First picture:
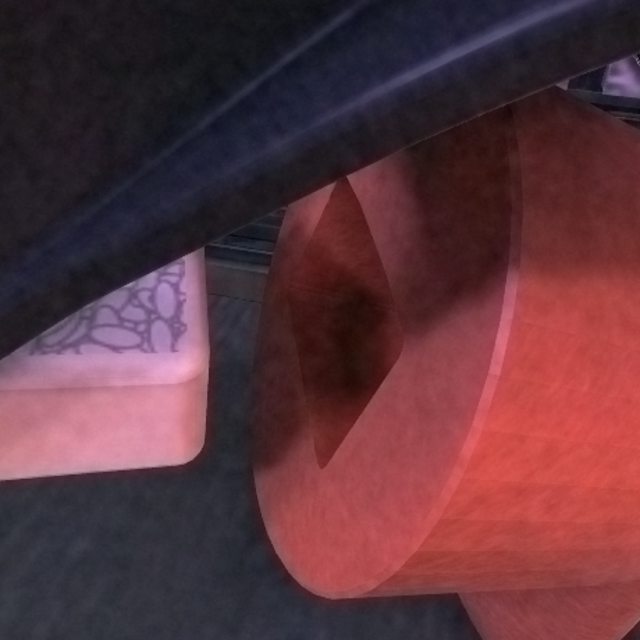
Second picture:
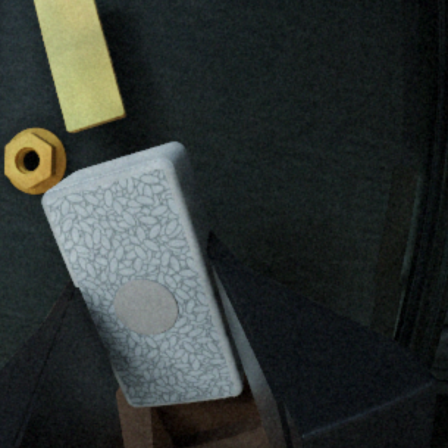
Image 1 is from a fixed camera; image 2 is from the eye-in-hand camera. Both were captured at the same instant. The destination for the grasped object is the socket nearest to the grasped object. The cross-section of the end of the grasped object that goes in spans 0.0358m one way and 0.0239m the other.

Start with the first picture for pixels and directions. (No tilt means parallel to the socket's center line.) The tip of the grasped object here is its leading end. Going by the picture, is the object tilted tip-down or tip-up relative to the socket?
tip-up

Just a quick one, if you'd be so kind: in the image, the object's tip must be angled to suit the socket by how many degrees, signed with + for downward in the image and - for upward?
+12°

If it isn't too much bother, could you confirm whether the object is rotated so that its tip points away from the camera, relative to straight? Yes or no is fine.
No

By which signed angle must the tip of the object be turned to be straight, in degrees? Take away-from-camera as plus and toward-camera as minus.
+7°

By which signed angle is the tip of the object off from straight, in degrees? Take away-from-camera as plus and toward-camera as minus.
-7°

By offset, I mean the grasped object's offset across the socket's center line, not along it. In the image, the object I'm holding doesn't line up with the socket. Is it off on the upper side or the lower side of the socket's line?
lower

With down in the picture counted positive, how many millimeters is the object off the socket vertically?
1.5 mm

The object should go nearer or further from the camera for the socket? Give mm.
Nearer, 0.8 mm.
